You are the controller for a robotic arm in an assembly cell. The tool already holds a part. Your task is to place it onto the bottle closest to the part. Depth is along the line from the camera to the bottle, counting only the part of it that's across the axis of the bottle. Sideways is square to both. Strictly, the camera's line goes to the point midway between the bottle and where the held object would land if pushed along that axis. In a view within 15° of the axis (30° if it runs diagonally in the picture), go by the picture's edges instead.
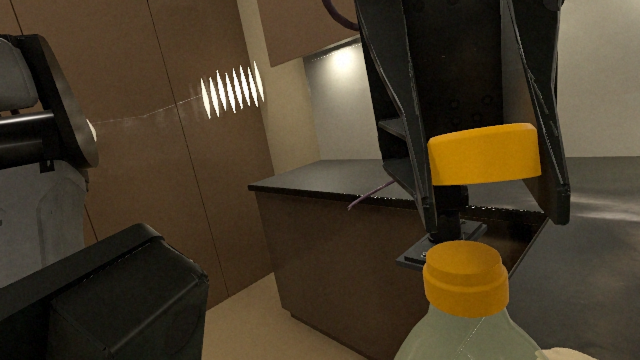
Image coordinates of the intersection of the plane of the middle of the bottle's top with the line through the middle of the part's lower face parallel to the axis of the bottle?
[488, 268]
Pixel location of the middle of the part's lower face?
[482, 179]
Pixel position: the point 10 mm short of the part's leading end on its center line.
[479, 149]
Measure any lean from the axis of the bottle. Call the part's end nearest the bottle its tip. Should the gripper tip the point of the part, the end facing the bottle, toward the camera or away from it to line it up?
Away from it
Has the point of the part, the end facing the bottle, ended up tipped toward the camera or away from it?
Toward the camera
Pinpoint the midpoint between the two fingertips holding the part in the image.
[492, 187]
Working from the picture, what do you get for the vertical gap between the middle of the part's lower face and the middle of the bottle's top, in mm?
33.1
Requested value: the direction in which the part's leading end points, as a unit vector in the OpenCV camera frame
[0.12, 0.99, 0.01]
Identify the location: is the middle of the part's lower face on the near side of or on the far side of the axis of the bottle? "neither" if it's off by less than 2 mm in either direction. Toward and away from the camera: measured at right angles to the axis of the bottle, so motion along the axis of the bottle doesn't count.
near side
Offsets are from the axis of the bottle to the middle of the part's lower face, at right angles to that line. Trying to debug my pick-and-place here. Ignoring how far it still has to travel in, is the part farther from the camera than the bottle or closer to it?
Closer
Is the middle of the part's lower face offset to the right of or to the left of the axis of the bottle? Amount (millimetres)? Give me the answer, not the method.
8.9 mm right
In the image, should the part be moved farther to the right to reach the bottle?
No
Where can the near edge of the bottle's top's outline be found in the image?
[461, 273]
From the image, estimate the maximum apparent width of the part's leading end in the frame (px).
111
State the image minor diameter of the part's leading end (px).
6
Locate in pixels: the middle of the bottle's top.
[461, 255]
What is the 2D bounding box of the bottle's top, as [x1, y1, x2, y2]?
[425, 239, 501, 273]
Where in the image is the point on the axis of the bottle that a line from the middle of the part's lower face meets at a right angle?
[454, 174]
